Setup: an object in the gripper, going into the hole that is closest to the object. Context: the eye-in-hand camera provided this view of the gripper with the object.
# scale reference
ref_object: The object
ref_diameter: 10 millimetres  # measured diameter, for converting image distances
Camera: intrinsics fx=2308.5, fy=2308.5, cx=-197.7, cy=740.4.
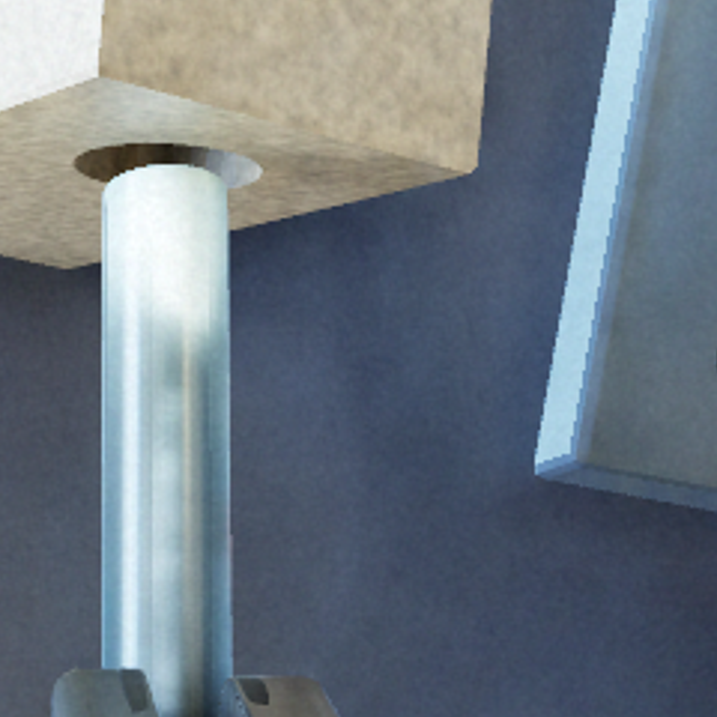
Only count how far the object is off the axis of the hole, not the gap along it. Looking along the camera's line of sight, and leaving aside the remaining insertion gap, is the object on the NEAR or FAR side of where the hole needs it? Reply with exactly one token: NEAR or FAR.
NEAR
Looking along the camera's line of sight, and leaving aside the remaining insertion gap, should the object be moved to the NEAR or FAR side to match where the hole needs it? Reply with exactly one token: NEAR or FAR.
FAR
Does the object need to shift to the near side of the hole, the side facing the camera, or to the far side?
far
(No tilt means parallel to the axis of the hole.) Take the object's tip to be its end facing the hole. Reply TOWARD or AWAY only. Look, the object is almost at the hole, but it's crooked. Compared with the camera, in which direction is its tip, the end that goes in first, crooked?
AWAY
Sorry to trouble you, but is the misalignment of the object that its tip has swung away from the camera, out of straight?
Yes
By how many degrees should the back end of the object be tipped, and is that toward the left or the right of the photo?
5°, toward the left.
